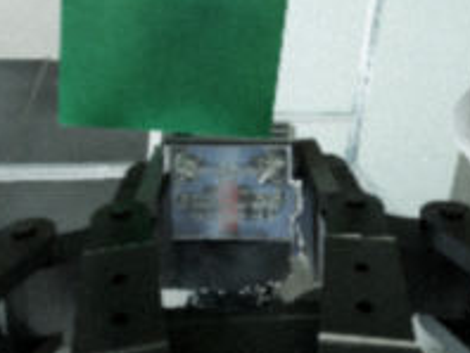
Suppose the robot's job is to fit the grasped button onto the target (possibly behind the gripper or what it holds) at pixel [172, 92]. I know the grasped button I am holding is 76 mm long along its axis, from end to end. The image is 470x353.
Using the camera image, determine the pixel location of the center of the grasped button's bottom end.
[232, 130]
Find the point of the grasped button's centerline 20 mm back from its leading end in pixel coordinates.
[234, 204]
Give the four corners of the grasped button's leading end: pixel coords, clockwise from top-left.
[156, 141], [179, 121], [297, 121], [297, 141]
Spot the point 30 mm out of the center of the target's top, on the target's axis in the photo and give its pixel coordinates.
[165, 192]
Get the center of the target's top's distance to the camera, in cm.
14.2 cm
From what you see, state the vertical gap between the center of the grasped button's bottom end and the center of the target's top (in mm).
9.2 mm
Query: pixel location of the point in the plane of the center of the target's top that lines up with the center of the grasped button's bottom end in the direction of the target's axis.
[235, 98]
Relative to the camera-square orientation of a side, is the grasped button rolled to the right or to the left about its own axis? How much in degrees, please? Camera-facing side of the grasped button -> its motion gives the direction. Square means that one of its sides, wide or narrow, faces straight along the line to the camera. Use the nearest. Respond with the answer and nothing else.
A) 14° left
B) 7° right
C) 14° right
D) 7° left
D
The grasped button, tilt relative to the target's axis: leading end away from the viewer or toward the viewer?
away
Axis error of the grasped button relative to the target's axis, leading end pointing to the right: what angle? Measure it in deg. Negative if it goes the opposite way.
-7
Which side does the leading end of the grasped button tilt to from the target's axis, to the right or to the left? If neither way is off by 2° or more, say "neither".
left
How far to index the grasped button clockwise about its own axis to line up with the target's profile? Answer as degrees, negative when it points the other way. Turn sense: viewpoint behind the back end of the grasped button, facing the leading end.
10
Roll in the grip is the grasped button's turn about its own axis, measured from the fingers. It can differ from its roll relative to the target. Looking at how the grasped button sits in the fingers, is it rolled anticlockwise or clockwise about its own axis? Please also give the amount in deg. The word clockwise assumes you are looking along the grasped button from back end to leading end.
anticlockwise, 7°
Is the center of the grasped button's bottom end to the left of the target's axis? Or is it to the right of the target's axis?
right
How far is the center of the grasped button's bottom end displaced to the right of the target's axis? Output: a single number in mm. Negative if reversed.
16.9
